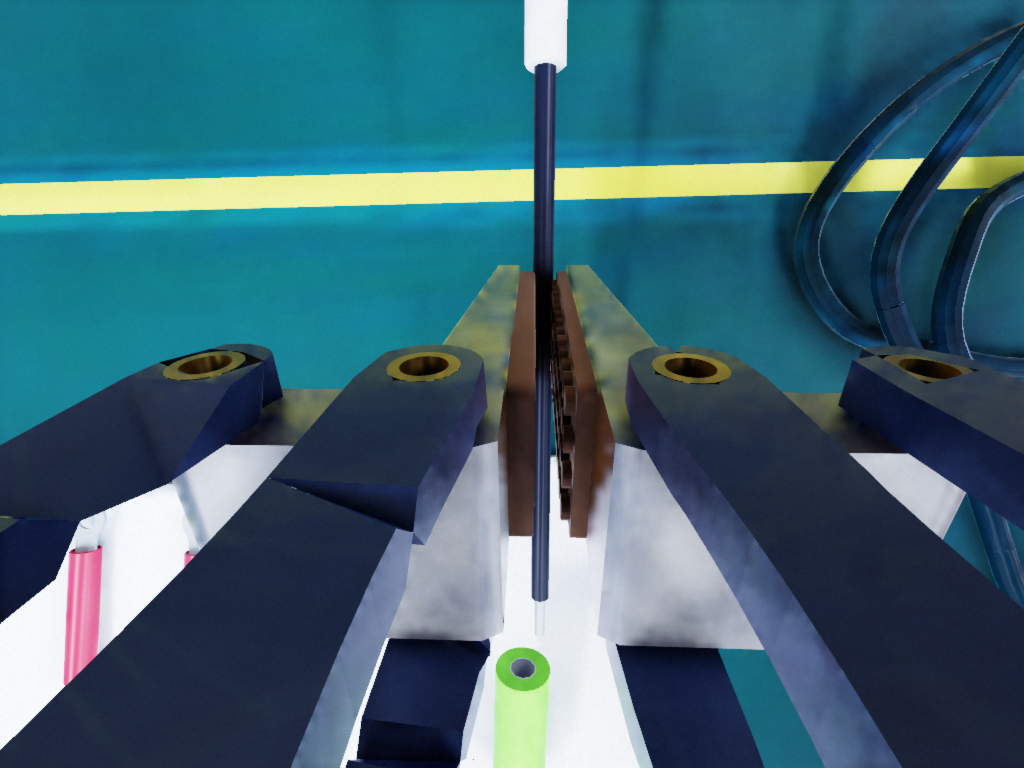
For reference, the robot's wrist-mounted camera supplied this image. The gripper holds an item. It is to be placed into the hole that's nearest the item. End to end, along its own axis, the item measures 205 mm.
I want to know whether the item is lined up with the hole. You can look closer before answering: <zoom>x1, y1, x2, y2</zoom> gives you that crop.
<zoom>470, 540, 650, 720</zoom>
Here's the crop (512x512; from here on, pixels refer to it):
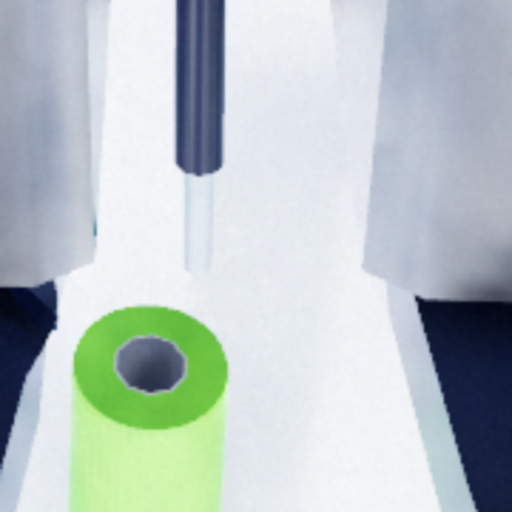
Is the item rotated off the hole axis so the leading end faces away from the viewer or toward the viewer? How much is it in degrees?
1° toward
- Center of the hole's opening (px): (150, 364)
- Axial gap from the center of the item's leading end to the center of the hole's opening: 11.9 mm
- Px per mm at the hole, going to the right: 11.6
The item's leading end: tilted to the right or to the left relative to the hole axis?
Right
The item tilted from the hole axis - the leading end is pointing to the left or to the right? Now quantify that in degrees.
2° right
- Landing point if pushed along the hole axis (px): (191, 385)
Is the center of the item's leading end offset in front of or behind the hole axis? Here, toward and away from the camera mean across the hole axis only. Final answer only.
In front
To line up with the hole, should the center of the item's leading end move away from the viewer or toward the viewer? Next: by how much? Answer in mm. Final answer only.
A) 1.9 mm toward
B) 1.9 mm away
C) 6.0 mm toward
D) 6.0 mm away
B
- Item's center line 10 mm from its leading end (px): (198, 159)
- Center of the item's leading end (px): (197, 265)
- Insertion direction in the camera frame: [-0.03, 0.97, 0.24]
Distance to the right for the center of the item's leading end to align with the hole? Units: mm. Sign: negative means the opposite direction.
-3.6
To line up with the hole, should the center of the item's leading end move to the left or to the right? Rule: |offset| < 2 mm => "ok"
Left
